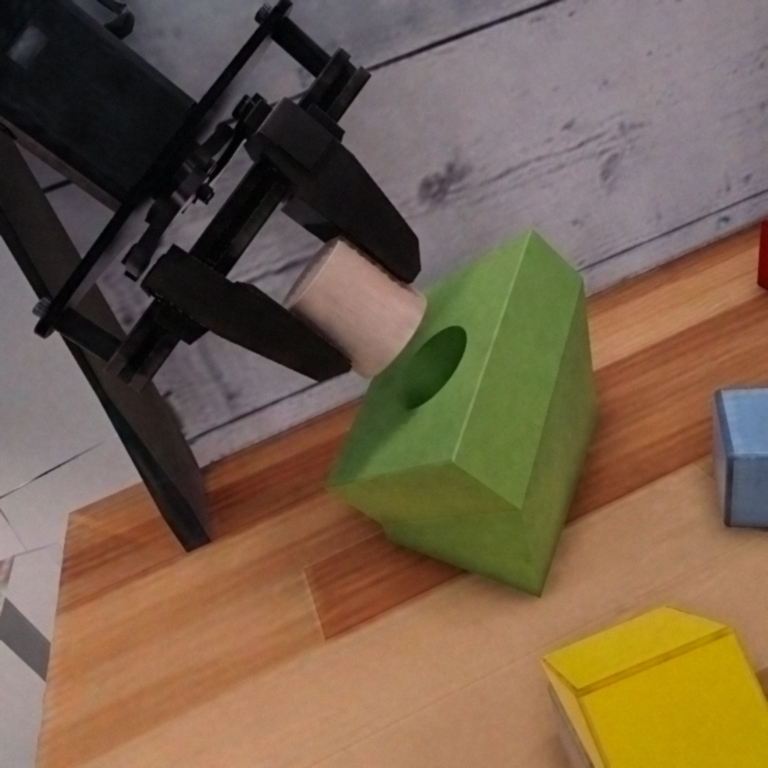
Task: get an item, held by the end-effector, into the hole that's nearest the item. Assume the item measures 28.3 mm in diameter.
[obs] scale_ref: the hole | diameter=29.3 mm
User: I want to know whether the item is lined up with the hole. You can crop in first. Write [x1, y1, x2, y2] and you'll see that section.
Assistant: [280, 220, 540, 480]
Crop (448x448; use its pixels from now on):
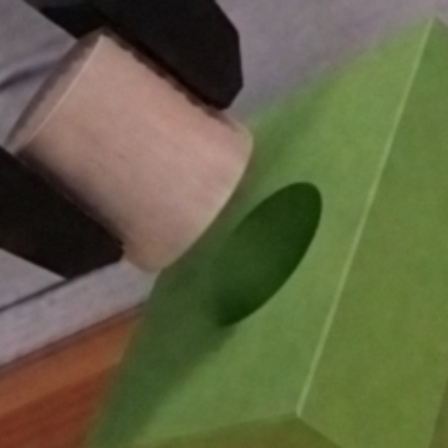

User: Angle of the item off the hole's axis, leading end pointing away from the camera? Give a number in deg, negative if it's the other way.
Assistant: -4.1

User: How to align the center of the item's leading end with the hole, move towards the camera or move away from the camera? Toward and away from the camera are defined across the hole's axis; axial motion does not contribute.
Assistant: away

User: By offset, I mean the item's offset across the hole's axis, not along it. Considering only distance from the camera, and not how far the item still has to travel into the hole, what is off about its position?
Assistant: It is too close to the camera

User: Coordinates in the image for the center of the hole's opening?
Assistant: (258, 253)

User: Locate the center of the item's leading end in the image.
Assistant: (196, 202)

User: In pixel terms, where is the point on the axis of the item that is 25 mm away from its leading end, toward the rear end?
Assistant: (72, 108)

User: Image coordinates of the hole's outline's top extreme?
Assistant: (312, 184)

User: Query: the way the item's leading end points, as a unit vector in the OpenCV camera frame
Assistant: [0.77, 0.56, 0.31]

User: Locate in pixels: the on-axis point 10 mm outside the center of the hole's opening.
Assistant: (214, 219)

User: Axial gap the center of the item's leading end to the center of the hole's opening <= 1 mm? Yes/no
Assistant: no

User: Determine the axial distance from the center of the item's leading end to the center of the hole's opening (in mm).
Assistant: 15.2 mm

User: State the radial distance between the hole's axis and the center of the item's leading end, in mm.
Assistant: 2.2 mm

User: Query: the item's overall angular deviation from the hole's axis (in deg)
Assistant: 4.1°
